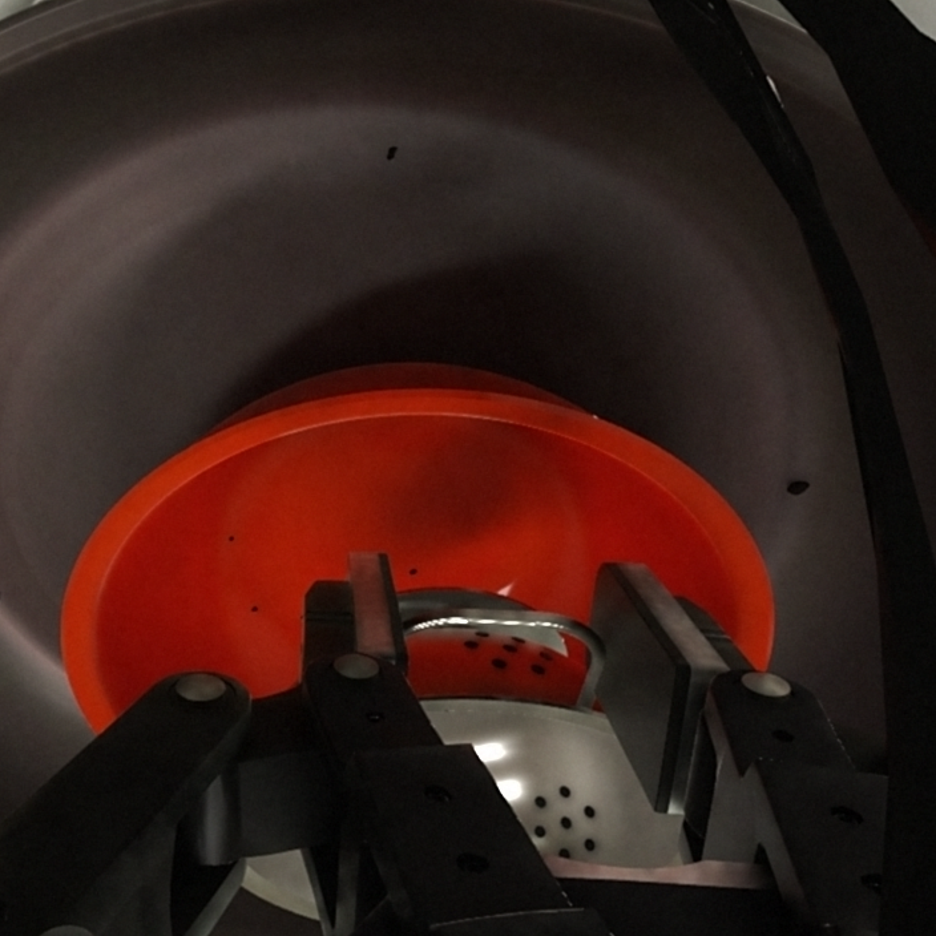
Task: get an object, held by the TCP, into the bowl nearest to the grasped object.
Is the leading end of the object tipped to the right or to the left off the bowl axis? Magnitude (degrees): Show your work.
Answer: Leading end at [437, 664]
10 mm back along its center line: [440, 703]
If it were straight, that would be at [441, 700]
The difference has a component of 0.8 px to the left
At about 4.65 px/mm, that's 0.8 / 4.65 = 0.2 mm
Its rear end leans asin(0.2 / 10) = 1° that way, so its leading end points to the right
Final answer: right, 1°
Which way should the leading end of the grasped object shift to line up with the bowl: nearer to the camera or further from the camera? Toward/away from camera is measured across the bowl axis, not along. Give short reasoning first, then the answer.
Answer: Leading end at [437, 664], bowl at [406, 676]
Gap along the axis ≈ 3.4 mm
Pushed straight in, it lands at [436, 652]
Its miss has a component of 22.3 px nearer to the camera
Scale that way ≈ 2.86 px/mm
Offset = 22.3 / 2.86 = 7.8 mm
Final answer: further
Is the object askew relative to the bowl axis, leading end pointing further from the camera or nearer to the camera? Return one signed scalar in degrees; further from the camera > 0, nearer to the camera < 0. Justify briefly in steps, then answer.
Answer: Leading end at [437, 664]
10 mm back along its center line: [440, 703]
If it were straight, that would be at [441, 700]
The difference has a component of 3.1 px further from the camera
At about 2.93 px/mm, that's 3.1 / 2.93 = 1.1 mm
Its rear end leans asin(1.1 / 10) = 6° that way, so its leading end points nearer to the camera
Final answer: -6
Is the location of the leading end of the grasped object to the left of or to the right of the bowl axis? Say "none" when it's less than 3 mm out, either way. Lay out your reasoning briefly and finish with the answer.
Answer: Leading end at [437, 664], bowl at [406, 676]
Gap along the axis ≈ 3.4 mm
Pushed straight in, it lands at [436, 652]
Its miss has a component of 32.0 px to the right
Scale that way ≈ 4.37 px/mm
Offset = 32.0 / 4.37 = 7.3 mm
Final answer: right
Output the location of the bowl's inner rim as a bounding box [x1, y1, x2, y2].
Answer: [82, 410, 754, 855]
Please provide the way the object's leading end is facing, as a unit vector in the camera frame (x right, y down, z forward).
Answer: [0.05, -0.69, 0.72]
